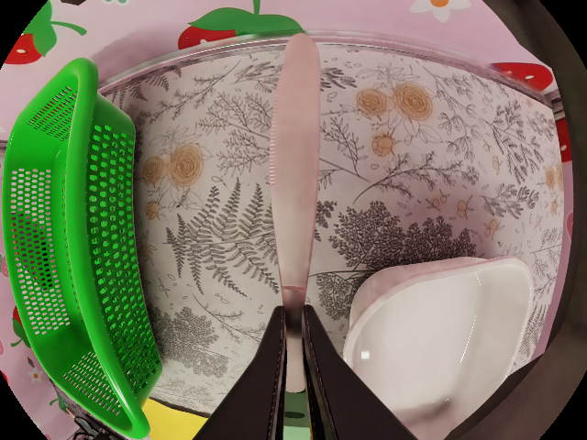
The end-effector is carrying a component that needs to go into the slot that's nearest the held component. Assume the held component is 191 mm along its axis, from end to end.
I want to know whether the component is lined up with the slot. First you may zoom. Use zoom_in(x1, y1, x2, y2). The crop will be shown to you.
zoom_in(220, 310, 350, 440)
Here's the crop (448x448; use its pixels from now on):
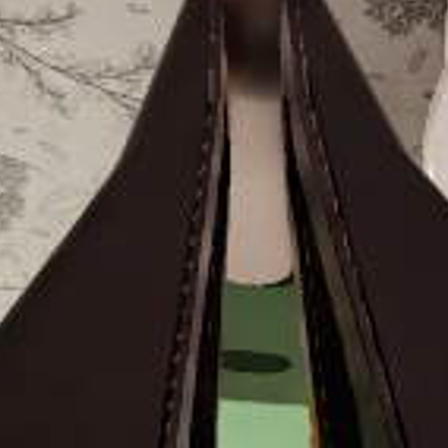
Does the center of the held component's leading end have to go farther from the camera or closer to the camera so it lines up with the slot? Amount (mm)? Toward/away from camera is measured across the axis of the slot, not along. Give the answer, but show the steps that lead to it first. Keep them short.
Leading end at (250, 281), slot at (248, 362)
Gap along the axis ≈ 22.4 mm
Pushed straight in, it lands at (248, 345)
Its miss has a component of 16.5 px farther from the camera
Scale that way ≈ 3.3 px/mm
Offset = 16.5 / 3.3 = 5.0 mm
So: 5.0 mm closer
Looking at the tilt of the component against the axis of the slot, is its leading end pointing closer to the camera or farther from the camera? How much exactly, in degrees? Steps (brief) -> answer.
Leading end at (250, 281)
50 mm back along its center line: (251, 149)
If it were straight, that would be at (254, 88)
The difference has a component of 49.9 px closer to the camera
At about 3.34 px/mm, that's 49.9 / 3.34 = 14.9 mm
Its tail end leans asin(14.9 / 50) = 17° that way, so its leading end points farther from the camera
So: 17° farther
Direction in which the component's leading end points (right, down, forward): [-0.01, 0.93, 0.36]
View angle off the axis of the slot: 37°
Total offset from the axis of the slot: 5.0 mm
